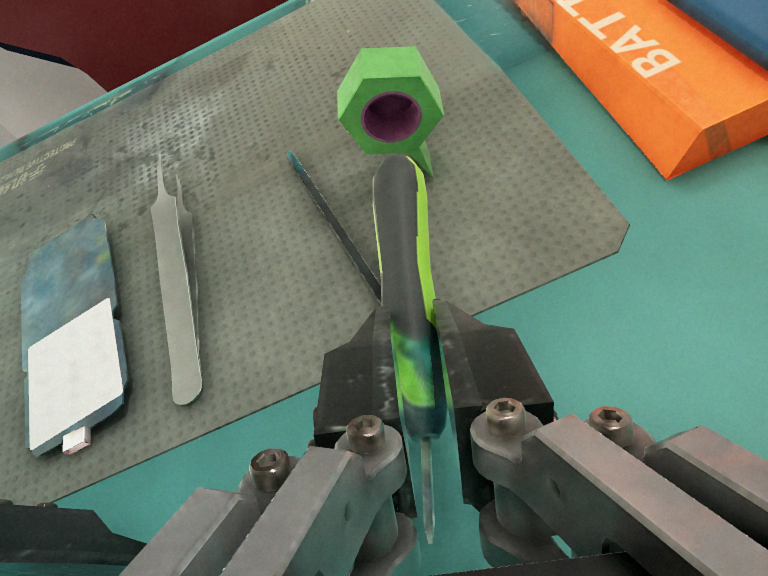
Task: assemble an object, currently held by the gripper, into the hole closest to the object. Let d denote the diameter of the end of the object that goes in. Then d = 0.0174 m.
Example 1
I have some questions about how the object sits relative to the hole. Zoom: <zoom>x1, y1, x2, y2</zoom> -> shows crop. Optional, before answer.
<zoom>220, 20, 550, 350</zoom>
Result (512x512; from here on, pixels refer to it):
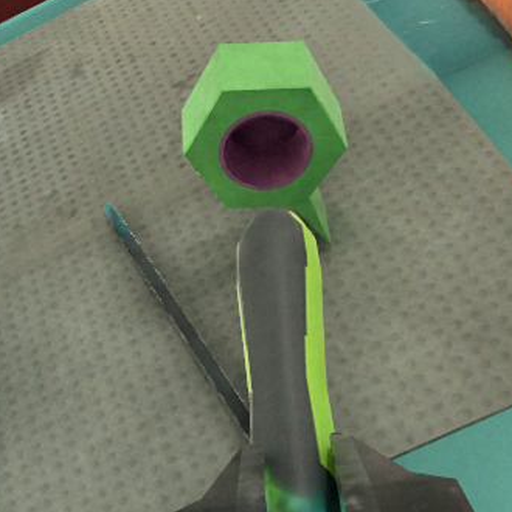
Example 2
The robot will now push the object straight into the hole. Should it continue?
Yes. It's lined up and straight, so guide it straight in.
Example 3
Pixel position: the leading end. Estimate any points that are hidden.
(274, 226)
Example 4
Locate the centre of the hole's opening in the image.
(265, 152)
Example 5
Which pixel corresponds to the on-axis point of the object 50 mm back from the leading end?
(292, 419)
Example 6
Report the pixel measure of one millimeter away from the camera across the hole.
3.5
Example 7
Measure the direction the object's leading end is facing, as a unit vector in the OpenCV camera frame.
[-0.05, -0.83, 0.55]
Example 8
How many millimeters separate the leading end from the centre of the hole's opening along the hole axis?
25.5 mm
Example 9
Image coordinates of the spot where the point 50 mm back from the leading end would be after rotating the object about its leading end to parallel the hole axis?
(295, 416)
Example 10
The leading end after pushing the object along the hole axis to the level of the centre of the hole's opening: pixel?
(266, 151)
